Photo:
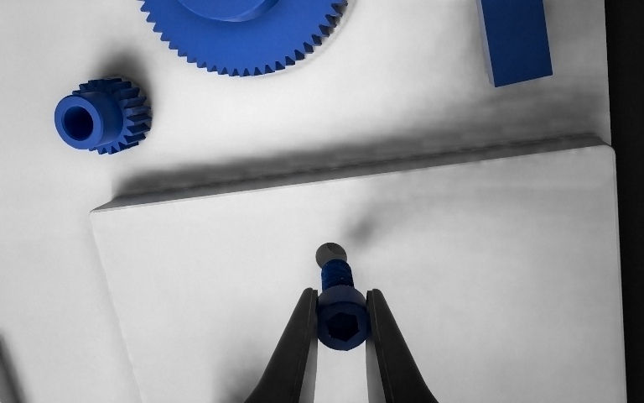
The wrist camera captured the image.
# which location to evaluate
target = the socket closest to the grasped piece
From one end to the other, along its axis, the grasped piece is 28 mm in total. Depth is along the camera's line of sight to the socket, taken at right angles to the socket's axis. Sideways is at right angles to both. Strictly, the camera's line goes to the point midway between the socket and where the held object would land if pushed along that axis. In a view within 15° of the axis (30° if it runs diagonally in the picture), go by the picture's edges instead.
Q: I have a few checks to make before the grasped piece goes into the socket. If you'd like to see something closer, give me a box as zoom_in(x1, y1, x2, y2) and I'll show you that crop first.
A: zoom_in(280, 200, 420, 340)
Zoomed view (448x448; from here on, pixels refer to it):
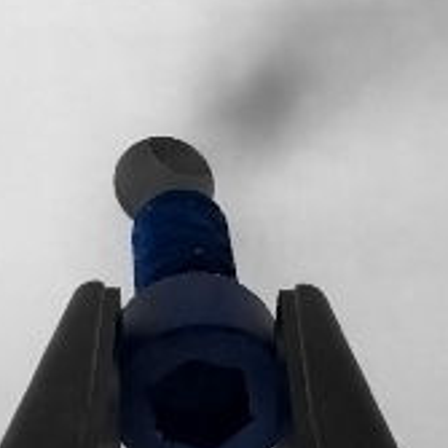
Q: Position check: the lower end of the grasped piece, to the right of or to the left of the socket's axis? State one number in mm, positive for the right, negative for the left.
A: 3
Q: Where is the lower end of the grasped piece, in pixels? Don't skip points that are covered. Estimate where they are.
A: (179, 230)
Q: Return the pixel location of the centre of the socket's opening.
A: (163, 185)
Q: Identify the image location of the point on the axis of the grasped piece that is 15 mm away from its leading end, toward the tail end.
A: (189, 315)
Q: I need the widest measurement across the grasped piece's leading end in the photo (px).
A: 98
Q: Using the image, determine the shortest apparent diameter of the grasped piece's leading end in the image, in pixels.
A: 88
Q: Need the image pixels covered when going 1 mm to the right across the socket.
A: 11.2
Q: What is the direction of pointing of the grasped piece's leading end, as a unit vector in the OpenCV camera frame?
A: [-0.03, -0.31, 0.95]
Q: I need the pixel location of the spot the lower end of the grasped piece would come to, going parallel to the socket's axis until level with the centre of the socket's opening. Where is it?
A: (196, 193)
